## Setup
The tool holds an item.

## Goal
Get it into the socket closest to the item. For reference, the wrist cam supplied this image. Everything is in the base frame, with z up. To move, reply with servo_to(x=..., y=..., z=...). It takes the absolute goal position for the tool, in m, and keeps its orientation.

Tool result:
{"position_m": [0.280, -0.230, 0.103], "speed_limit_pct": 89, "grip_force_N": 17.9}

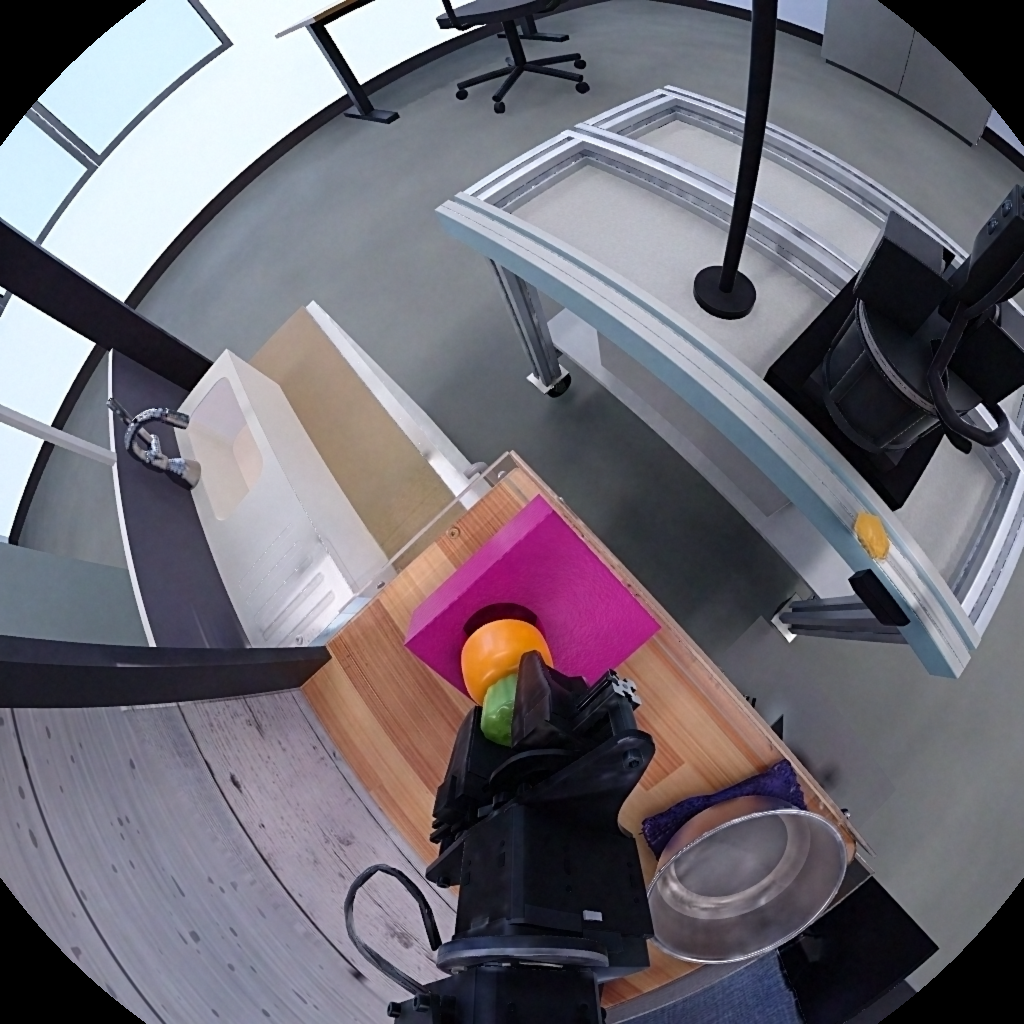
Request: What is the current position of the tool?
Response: [0.280, -0.230, 0.103]
